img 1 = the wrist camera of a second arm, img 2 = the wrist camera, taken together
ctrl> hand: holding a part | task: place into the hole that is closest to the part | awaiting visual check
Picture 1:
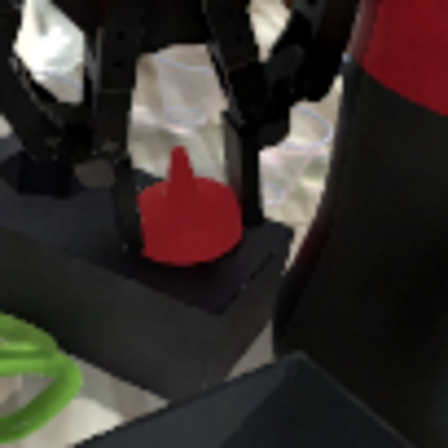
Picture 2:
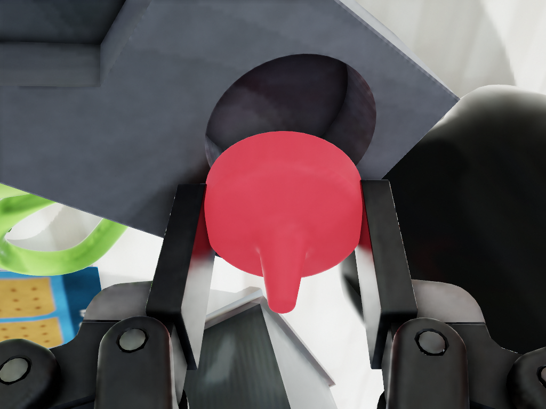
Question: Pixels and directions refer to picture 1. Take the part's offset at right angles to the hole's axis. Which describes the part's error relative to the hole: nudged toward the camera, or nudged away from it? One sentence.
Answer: It's nudged toward the camera.
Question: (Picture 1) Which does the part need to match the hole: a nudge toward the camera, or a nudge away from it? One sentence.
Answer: It needs a nudge away from the camera.
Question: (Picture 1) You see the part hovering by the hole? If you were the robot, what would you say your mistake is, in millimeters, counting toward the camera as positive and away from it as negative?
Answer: +13.4 mm
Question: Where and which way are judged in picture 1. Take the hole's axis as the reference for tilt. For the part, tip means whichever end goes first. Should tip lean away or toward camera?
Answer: toward
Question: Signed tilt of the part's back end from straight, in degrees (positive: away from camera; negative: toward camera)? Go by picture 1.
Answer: -5.4°
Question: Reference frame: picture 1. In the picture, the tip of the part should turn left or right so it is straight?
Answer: left
